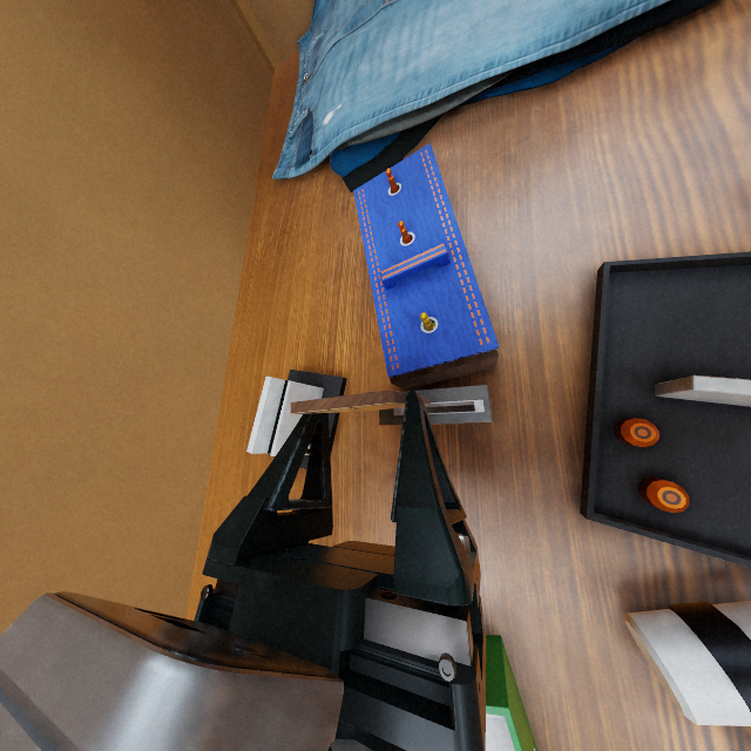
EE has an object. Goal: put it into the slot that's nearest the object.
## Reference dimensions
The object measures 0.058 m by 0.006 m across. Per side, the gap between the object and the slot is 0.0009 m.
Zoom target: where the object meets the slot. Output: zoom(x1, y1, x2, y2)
zoom(260, 270, 510, 520)
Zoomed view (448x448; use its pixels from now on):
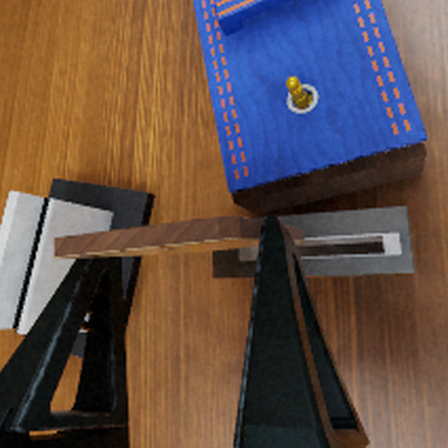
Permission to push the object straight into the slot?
Not yet. Swing the object's tail end 4 degrees toward the top of the picture, pivoting on its leading end. Twist it 2 degrees clockwise, as seen from its tail end. Move the object 32 mm to the right and 4 mm toward the bottom of the picture. Then guide it straight in.
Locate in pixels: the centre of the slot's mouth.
[313, 247]
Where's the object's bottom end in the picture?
[245, 241]
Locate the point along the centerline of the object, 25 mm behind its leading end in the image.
[227, 241]
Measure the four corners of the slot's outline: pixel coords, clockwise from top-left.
[250, 243], [382, 235], [384, 253], [251, 259]
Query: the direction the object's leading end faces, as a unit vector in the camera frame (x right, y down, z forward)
[0.38, 0.12, 0.92]
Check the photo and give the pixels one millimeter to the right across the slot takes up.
2.2
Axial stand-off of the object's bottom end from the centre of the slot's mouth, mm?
Unclear from nearly end-on: probably 0 to 17 mm. A look from the side would help.
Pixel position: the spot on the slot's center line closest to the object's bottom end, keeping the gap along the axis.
[312, 247]
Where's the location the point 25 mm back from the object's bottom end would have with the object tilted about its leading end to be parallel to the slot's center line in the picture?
[226, 237]
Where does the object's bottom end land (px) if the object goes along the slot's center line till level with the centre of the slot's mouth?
[246, 241]
